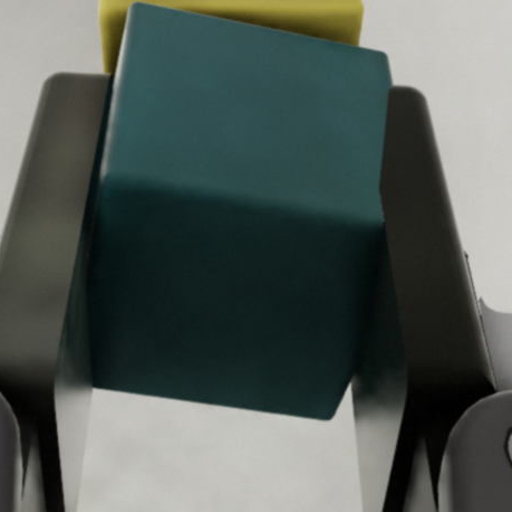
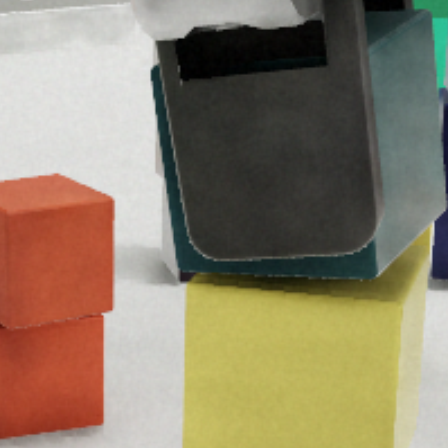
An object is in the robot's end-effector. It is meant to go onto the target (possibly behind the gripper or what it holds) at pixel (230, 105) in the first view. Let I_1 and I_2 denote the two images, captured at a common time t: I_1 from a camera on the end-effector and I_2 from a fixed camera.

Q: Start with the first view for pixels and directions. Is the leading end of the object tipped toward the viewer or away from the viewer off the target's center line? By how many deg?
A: away, 8 deg
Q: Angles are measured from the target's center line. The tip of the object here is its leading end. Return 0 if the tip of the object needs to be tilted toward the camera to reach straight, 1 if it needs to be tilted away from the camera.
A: 0
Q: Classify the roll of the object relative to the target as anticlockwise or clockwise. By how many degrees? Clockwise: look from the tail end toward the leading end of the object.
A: clockwise, 12 deg
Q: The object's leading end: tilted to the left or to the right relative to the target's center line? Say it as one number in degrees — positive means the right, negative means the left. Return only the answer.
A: 4
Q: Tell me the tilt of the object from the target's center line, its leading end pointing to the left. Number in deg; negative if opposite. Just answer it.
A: -4
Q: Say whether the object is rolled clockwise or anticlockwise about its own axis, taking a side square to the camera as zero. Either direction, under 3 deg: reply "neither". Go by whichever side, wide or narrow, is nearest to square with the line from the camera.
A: clockwise
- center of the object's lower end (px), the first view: (232, 125)
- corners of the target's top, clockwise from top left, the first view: (96, 11), (368, 6), (341, 183), (111, 191)
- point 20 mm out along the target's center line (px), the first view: (244, 261)
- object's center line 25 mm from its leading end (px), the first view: (230, 310)
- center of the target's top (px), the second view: (311, 263)
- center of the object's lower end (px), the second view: (314, 241)
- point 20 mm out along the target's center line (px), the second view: (319, 102)
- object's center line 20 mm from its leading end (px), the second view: (297, 82)
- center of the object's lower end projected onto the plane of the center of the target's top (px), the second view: (313, 263)
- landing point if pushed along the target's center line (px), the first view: (231, 106)
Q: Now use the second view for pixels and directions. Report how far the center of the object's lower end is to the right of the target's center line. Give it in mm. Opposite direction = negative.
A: 0.2
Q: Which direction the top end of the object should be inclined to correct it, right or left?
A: It should be inclined to the right.
